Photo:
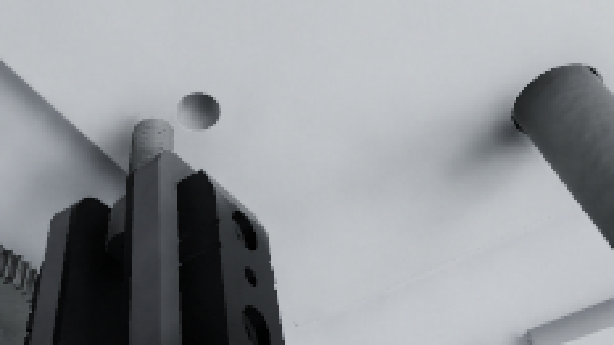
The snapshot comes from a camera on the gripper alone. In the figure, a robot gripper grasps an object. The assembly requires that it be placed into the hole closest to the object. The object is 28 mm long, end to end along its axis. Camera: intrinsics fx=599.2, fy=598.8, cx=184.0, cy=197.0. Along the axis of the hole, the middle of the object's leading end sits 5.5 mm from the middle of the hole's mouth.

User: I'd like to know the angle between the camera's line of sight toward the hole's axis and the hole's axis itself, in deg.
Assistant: 34°
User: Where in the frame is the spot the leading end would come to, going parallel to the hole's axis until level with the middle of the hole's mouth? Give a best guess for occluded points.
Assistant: (154, 116)
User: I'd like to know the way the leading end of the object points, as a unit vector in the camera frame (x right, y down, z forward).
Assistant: [0.03, -0.78, 0.63]
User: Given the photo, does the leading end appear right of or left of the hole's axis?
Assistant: left
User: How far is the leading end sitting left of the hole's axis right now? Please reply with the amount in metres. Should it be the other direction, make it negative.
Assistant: 0.009
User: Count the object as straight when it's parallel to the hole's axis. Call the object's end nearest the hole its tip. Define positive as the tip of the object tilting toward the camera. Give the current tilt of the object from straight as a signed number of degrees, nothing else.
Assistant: 9
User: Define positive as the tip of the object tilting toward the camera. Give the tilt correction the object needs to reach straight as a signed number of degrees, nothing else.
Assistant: -9
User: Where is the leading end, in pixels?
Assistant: (153, 132)
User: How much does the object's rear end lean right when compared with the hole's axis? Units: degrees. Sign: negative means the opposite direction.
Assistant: -2
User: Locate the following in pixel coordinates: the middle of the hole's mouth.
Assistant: (197, 112)
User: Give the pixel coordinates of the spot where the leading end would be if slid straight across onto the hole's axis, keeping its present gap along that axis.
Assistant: (198, 128)
